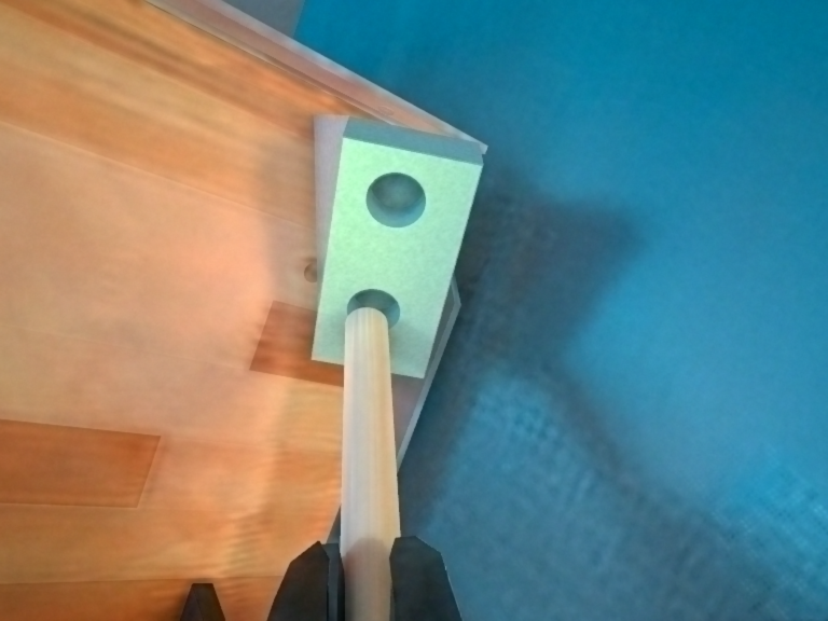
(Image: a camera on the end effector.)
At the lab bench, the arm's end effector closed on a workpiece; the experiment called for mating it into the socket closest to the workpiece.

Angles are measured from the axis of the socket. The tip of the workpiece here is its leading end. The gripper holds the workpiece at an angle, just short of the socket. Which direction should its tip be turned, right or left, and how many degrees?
Right, 5 degrees
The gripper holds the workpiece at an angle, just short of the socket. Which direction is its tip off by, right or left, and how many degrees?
Left, 5 degrees
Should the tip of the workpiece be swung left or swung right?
It should be swung right.
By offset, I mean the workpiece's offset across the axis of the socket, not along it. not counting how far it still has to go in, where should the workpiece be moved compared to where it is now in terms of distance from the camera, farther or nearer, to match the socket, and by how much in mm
nearer, 4.3 mm
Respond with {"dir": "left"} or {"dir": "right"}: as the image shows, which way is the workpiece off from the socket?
{"dir": "left"}
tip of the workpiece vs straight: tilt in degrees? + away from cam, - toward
-4°
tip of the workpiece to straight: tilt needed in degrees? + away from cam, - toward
+4°
